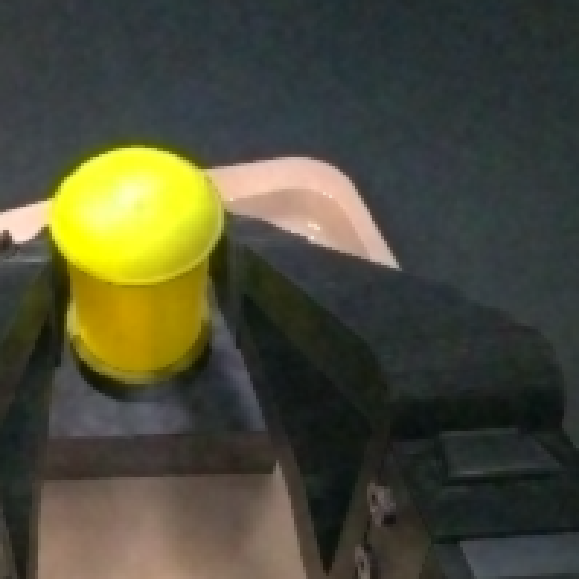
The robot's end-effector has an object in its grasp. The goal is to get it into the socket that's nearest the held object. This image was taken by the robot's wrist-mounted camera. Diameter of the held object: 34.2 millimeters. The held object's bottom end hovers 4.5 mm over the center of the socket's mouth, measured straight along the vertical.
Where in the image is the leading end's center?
[139, 319]
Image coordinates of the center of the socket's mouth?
[141, 335]
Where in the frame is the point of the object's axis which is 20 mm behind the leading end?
[138, 273]
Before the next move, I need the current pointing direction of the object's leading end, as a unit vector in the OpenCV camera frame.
[0.05, 0.57, 0.82]
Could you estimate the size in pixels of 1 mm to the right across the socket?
4.1
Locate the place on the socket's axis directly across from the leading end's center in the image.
[139, 326]
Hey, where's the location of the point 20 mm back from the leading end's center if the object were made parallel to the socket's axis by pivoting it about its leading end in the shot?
[130, 271]
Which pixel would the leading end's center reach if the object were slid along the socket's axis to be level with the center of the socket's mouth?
[141, 328]
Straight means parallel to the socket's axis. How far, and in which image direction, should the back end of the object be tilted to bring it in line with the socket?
4.3° to the left
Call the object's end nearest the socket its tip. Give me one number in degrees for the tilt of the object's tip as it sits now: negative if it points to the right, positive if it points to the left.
+4.3°
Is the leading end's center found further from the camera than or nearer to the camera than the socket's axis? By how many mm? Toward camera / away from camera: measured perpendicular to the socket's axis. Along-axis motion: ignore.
2.0 mm further
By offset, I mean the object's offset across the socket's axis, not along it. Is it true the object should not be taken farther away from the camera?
Yes
